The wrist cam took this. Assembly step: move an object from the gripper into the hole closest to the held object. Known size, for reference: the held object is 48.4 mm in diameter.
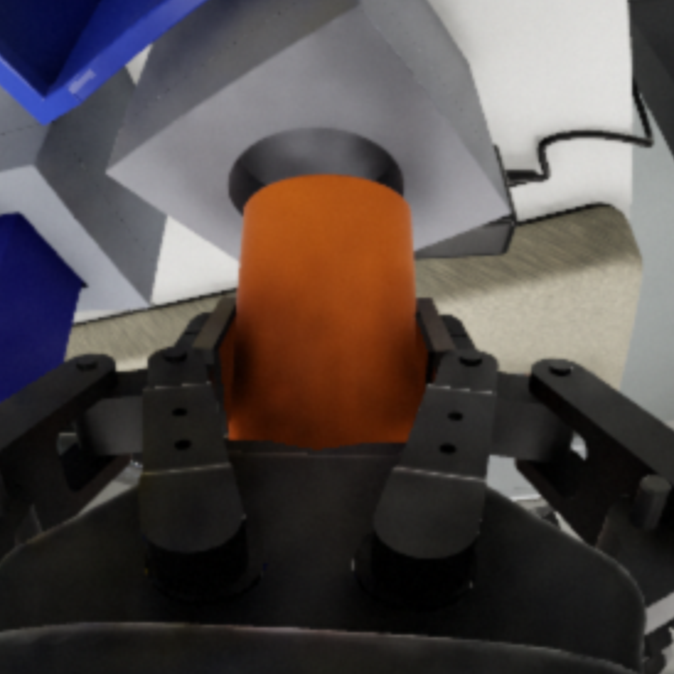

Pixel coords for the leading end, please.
[327, 216]
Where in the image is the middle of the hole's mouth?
[315, 192]
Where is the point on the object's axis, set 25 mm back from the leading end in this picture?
[326, 299]
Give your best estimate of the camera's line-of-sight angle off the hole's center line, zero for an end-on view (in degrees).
50
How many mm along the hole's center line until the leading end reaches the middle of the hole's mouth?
9 mm
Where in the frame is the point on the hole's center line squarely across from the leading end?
[315, 216]
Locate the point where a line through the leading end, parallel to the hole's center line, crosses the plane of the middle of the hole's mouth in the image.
[327, 192]
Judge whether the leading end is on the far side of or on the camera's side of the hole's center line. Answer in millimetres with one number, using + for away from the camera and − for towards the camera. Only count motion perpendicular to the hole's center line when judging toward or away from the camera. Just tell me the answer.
0
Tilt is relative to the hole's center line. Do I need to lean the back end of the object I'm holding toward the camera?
Yes.
